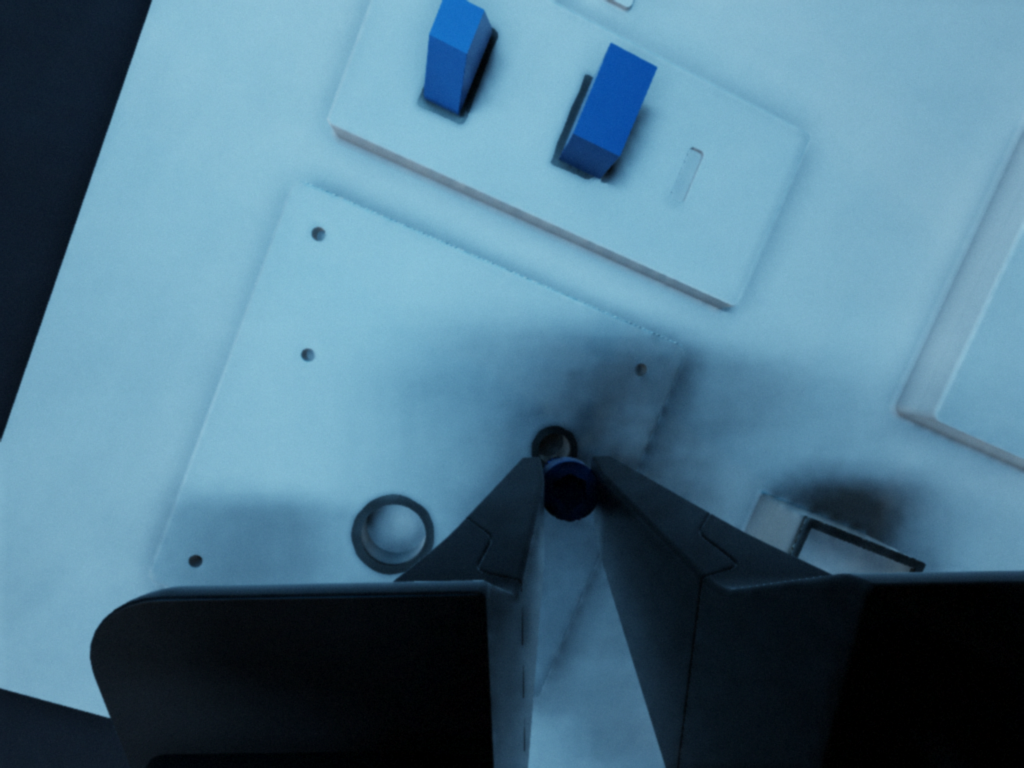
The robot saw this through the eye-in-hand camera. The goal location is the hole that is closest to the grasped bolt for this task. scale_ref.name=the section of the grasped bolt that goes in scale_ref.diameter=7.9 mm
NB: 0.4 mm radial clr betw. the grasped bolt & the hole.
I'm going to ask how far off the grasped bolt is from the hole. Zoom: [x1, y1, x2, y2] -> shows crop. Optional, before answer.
[510, 420, 630, 540]
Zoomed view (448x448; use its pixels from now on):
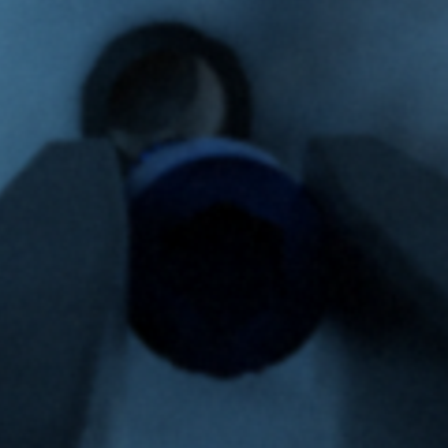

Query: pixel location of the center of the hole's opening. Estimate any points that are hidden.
(166, 109)

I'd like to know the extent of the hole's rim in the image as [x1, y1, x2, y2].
[107, 49, 225, 168]

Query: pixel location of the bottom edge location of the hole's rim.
(166, 168)

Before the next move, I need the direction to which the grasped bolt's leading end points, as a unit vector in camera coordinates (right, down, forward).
[0.01, 0.04, 1.00]

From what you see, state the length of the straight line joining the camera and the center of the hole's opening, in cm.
13.2 cm

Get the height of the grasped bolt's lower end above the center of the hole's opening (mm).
5.3

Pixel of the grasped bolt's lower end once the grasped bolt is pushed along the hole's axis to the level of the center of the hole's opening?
(166, 171)

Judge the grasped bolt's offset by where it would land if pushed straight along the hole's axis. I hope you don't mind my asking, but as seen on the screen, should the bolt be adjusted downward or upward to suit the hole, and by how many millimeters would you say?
Upward, 4.6 mm

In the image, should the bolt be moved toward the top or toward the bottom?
Top

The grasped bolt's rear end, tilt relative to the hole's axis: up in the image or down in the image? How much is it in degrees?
8° up

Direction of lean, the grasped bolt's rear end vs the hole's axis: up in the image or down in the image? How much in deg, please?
8° up
